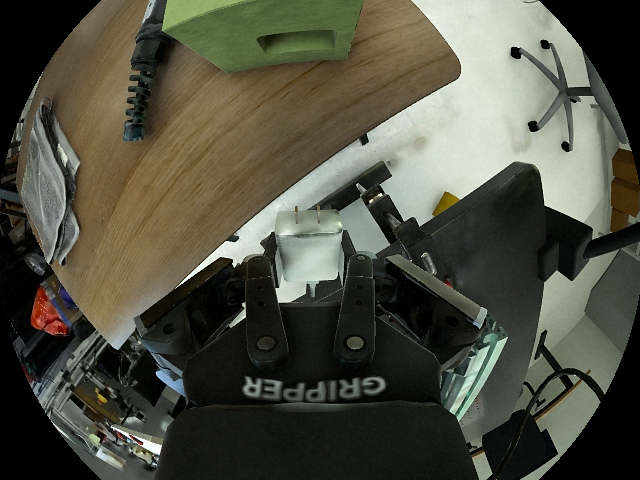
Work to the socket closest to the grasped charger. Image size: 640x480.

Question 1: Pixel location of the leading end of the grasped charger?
(307, 208)
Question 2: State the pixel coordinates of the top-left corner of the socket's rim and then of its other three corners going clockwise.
(254, 37), (337, 29), (335, 49), (265, 55)
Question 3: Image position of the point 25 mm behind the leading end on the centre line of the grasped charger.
(309, 239)
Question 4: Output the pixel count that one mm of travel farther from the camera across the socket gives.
0.7
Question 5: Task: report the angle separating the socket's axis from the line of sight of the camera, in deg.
62
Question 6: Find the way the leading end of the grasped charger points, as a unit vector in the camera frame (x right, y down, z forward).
[0.00, -0.70, -0.72]
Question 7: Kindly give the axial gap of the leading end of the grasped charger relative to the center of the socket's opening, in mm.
98.8
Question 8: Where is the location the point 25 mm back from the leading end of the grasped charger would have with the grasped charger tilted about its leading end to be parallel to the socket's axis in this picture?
(310, 249)
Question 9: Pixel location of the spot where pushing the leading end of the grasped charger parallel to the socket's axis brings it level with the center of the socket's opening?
(297, 39)
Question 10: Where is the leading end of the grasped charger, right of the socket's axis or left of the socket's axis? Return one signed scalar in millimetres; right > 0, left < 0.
-0.2
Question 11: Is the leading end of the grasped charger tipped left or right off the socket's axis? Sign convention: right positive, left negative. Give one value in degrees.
+1
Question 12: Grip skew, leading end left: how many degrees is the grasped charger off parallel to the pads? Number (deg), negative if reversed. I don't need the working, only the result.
+1
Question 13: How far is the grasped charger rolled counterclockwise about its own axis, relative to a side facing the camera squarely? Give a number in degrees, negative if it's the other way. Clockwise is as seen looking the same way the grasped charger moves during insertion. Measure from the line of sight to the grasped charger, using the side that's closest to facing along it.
+2
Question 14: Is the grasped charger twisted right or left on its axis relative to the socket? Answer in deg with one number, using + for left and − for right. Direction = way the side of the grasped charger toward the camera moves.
-2
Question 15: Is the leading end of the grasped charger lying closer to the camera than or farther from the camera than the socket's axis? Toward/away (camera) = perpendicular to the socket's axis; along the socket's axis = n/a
closer
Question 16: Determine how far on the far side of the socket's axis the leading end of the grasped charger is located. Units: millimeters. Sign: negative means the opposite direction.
-3.4
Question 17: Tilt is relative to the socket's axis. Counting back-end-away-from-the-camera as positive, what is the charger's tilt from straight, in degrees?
23 degrees
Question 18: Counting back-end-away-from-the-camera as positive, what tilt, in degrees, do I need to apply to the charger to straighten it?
-23 degrees
